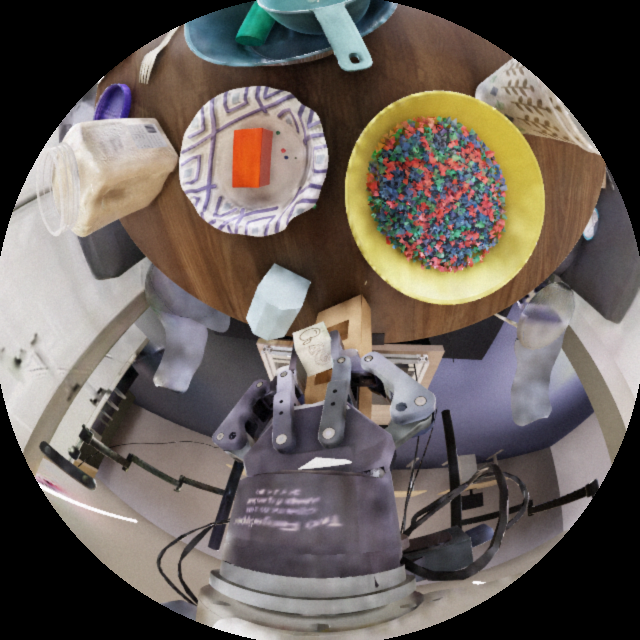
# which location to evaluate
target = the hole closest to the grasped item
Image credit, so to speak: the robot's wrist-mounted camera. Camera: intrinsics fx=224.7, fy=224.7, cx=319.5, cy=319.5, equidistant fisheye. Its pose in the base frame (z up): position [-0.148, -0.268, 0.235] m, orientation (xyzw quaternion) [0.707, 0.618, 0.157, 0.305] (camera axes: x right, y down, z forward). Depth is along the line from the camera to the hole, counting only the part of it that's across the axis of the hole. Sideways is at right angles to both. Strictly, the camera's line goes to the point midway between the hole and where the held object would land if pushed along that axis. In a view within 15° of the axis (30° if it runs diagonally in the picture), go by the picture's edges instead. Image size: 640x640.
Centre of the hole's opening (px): [330, 368]
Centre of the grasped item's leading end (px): [321, 361]
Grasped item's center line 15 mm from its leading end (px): [315, 348]
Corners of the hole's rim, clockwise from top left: [318, 360], [346, 351], [343, 378], [313, 385]
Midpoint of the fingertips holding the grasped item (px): [318, 344]
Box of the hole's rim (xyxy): [313, 351, 346, 385]
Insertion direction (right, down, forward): [0.54, 0.70, 0.46]
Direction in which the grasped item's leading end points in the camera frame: [0.32, 0.83, 0.46]
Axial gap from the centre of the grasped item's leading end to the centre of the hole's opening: 11.7 mm
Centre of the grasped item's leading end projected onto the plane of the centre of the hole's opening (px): [328, 368]

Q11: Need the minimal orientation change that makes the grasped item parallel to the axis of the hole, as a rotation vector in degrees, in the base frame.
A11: [-3, 6, 13]

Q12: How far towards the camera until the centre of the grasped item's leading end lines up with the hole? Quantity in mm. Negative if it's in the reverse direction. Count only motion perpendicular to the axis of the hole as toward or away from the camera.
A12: 1.9

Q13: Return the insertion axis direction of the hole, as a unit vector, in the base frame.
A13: [0.92, 0.38, 0.00]

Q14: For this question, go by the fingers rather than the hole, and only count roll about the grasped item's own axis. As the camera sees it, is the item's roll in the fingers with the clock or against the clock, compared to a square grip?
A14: against the clock

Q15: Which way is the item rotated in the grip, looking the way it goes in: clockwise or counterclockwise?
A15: counterclockwise

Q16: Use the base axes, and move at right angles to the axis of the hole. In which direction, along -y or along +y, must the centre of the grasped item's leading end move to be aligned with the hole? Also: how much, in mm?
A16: 2.2 mm +y

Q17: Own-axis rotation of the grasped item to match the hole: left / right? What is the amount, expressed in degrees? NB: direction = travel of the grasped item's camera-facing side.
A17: 22.9° left

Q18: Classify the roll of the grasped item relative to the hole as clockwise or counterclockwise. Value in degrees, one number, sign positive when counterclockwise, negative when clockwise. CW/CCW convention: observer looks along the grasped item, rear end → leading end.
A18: 22.9

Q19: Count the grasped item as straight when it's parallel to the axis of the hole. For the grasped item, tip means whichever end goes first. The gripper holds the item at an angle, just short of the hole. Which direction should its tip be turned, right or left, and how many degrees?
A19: Right, 14.6 degrees

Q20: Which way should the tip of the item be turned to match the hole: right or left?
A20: Right
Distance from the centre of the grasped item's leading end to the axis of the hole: 2.4 mm
